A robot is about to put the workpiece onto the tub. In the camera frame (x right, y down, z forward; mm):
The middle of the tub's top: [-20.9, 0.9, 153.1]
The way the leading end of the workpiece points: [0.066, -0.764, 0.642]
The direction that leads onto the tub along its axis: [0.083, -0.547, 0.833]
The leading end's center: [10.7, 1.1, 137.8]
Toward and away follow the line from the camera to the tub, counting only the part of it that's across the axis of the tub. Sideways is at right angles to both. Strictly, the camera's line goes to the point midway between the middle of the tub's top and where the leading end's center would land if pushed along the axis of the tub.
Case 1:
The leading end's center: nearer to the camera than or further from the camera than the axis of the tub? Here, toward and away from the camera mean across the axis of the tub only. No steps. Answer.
nearer
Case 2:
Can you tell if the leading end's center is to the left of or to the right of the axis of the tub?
right
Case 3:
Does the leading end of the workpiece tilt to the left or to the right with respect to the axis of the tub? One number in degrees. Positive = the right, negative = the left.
-4
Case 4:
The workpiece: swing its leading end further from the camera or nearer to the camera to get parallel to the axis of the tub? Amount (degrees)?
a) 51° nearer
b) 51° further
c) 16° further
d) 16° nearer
c
